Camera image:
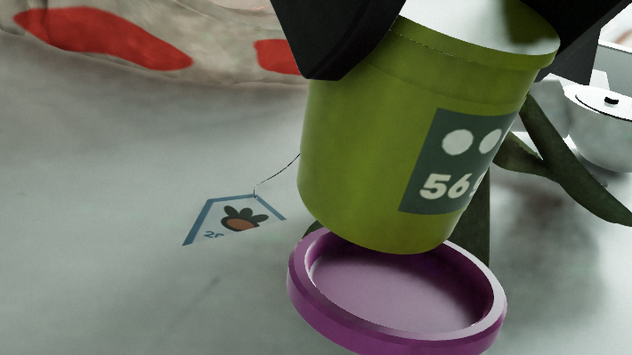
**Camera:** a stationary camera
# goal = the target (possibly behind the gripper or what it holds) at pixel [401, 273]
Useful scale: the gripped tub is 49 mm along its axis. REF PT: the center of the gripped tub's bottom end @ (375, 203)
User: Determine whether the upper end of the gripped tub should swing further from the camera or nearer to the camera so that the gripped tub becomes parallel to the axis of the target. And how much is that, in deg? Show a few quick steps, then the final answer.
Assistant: Leading end at (375, 203)
30 mm back along its center line: (418, 86)
If it were straight, that would be at (404, 75)
The difference has a component of 4.4 px nearer to the camera
At about 1.27 px/mm, that's 4.4 / 1.27 = 3.5 mm
Its upper end leans asin(3.5 / 30) = 7° that way, so its leading end points further from the camera
Answer: Further, 7°
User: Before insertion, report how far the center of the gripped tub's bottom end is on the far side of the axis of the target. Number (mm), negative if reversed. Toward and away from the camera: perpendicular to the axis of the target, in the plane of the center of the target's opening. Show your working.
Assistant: Leading end at (375, 203), target at (401, 273)
Gap along the axis ≈ 11.3 mm
Pushed straight in, it lands at (366, 245)
Its miss has a component of 18.7 px further from the camera
Scale that way ≈ 2.14 px/mm
Offset = 18.7 / 2.14 = 8.7 mm
Answer: 8.7
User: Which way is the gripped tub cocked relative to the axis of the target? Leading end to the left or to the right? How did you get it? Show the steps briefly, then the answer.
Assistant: Leading end at (375, 203)
30 mm back along its center line: (418, 86)
If it were straight, that would be at (404, 75)
The difference has a component of 16.4 px to the right
At about 4.88 px/mm, that's 16.4 / 4.88 = 3.4 mm
Its upper end leans asin(3.4 / 30) = 7° that way, so its leading end points to the left
Answer: Left
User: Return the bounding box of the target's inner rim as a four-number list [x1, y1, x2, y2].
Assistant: [307, 226, 491, 331]
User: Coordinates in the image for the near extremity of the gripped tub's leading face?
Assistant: (361, 248)
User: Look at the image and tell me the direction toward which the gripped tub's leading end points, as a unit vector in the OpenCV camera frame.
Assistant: [-0.34, 0.76, 0.56]
